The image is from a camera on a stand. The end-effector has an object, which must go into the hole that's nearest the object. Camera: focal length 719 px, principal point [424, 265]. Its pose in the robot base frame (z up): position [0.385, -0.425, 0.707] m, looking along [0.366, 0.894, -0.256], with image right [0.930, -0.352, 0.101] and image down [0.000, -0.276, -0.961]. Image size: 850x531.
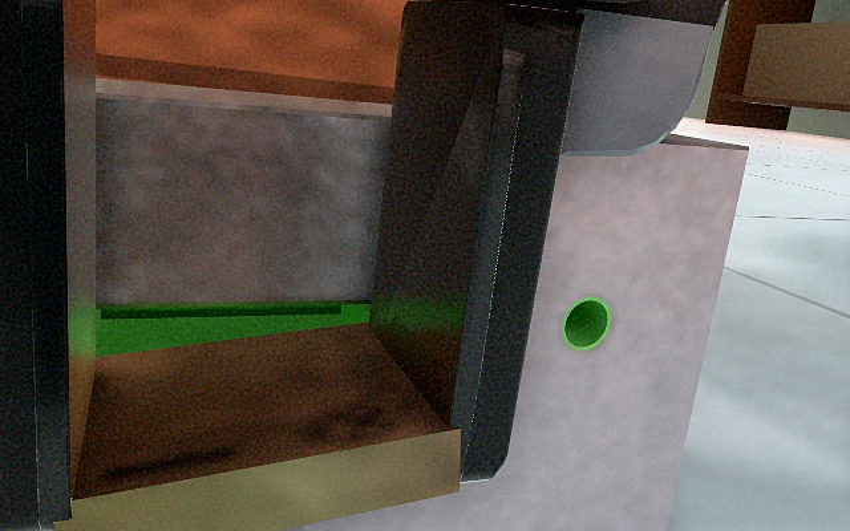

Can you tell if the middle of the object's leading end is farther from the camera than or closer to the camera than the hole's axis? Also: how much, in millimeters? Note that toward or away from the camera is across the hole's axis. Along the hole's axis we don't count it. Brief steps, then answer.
Leading end at [241, 363], hole at [243, 334]
Gap along the axis ≈ 3.8 mm
Pushed straight in, it lands at [237, 349]
Its miss has a component of 11.8 px farther from the camera
Scale that way ≈ 8.74 px/mm
Offset = 11.8 / 8.74 = 1.4 mm
Answer: farther, 1.4 mm

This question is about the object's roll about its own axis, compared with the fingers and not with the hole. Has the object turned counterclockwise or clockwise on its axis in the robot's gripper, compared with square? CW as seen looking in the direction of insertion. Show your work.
Across its leading end, its midline runs from [89, 384] to [375, 344]
Square in the fingers, that would run from [88, 369] to [375, 359]
So it's rolled about 7° counterclockwise
Answer: counterclockwise

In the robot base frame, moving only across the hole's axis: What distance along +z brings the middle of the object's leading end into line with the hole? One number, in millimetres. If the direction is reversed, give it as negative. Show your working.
Move right ≈ 1.1 mm, along [0.95, 0.00, 0.31]
Move farther from the camera ≈ -1.4 mm, along [0.31, 0.00, -0.95]
z: 1.1 × 0.31 + -1.4 × -0.95 = 1.7 mm
Answer: 1.7

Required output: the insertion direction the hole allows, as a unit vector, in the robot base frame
[0.00, 1.00, 0.00]

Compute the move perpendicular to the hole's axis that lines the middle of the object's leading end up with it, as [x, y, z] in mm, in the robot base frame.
[0.6, 0.0, 1.6]

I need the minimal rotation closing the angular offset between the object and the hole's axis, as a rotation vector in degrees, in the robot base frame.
[0, 0, 1]

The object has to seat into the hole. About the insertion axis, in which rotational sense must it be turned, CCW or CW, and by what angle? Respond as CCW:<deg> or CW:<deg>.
CW:7

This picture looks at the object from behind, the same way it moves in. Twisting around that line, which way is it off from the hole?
Counterclockwise.

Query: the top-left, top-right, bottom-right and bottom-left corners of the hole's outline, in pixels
[92, 309], [376, 304], [372, 356], [93, 369]

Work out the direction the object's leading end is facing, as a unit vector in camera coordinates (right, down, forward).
[-0.33, -0.27, 0.90]
